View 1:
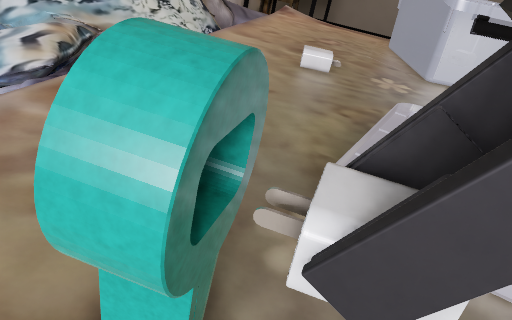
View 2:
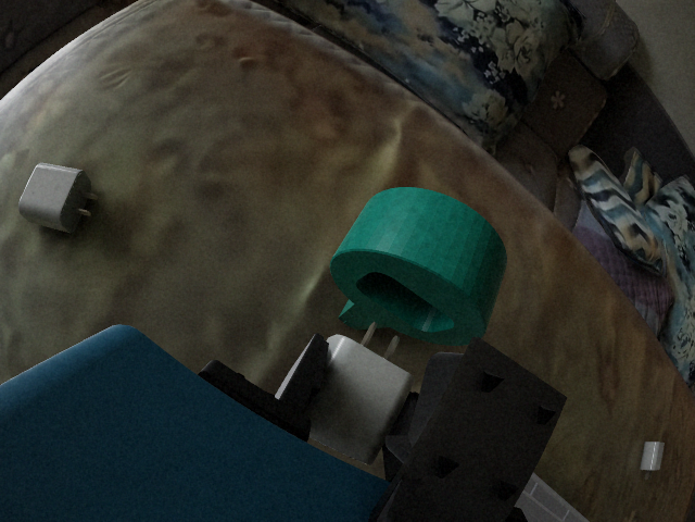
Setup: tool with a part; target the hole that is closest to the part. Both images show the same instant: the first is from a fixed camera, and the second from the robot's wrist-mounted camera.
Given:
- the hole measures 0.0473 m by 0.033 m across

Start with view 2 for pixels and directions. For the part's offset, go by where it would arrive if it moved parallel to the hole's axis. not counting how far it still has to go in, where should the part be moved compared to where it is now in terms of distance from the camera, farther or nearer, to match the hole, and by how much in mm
nearer, 5 mm
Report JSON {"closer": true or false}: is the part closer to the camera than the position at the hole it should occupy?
{"closer": false}
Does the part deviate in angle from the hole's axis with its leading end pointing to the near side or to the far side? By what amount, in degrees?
0°
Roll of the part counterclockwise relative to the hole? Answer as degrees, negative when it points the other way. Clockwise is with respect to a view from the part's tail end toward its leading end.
+2
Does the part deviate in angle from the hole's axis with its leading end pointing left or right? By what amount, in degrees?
0°
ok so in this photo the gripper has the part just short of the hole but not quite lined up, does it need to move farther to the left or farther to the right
farther to the right
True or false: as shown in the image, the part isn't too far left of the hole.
False
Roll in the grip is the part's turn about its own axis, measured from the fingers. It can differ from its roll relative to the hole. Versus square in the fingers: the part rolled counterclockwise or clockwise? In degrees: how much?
1° clockwise
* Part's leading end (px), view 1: (260, 202)
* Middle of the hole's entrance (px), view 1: (226, 174)
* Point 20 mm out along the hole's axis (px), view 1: (286, 195)
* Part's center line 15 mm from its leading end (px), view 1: (305, 218)
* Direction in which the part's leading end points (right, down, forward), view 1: [-0.93, -0.30, 0.19]
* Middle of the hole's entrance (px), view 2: (403, 305)
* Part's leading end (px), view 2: (386, 329)
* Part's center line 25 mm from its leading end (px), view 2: (361, 376)
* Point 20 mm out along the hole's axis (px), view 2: (385, 342)
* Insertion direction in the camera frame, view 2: [0.47, -0.78, 0.42]
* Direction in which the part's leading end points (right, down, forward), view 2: [0.47, -0.78, 0.42]
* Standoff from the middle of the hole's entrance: 13 mm
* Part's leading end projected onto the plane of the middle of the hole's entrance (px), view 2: (397, 306)
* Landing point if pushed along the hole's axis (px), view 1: (223, 189)
